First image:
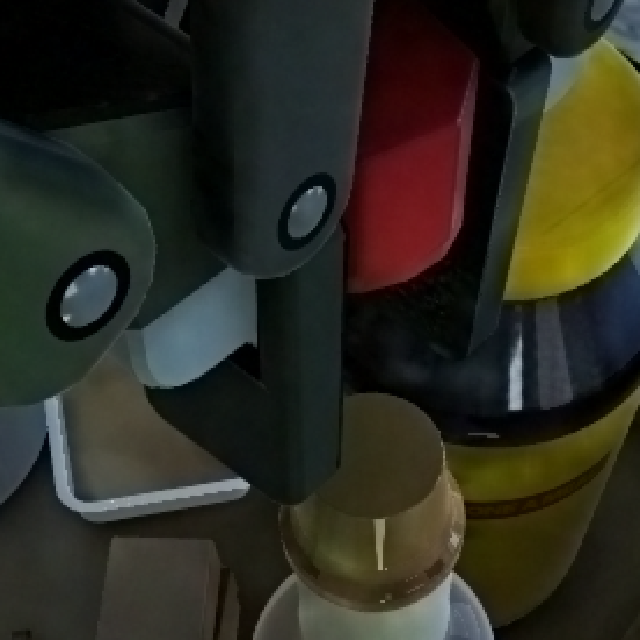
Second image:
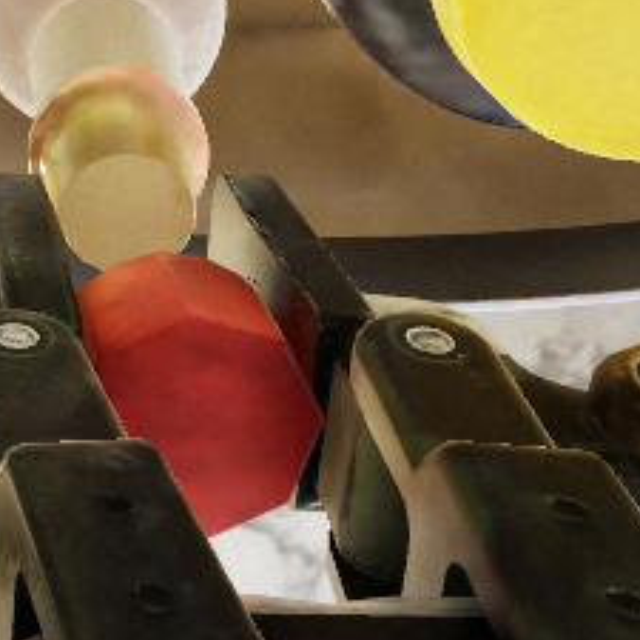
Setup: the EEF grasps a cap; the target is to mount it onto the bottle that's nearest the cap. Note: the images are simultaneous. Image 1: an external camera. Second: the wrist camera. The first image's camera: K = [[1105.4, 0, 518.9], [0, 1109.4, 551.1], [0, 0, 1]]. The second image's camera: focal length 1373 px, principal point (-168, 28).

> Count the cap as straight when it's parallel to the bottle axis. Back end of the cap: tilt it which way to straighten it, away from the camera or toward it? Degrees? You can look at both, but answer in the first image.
Toward the camera, 8.1°
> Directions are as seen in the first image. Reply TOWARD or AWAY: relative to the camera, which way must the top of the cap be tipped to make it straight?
TOWARD
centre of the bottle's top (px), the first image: (373, 453)
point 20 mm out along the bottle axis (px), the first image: (372, 366)
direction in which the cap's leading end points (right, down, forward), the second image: [0.01, -0.26, 0.97]
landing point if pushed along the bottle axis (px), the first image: (347, 428)
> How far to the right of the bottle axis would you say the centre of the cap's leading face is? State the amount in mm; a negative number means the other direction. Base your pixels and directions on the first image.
-3
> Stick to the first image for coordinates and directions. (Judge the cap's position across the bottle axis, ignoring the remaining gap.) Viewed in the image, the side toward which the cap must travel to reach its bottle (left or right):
Right
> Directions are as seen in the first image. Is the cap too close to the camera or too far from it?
Too far
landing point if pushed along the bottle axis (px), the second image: (134, 182)
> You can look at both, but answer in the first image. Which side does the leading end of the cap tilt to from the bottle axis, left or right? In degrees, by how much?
1.3 degrees left
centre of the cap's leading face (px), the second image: (163, 356)
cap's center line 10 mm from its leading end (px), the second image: (185, 405)
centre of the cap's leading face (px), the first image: (336, 201)
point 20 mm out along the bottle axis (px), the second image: (138, 289)
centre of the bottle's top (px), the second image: (126, 214)
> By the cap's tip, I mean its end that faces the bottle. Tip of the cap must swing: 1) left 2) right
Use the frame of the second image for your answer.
2
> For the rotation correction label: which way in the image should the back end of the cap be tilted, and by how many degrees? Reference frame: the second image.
Left, 7.6°
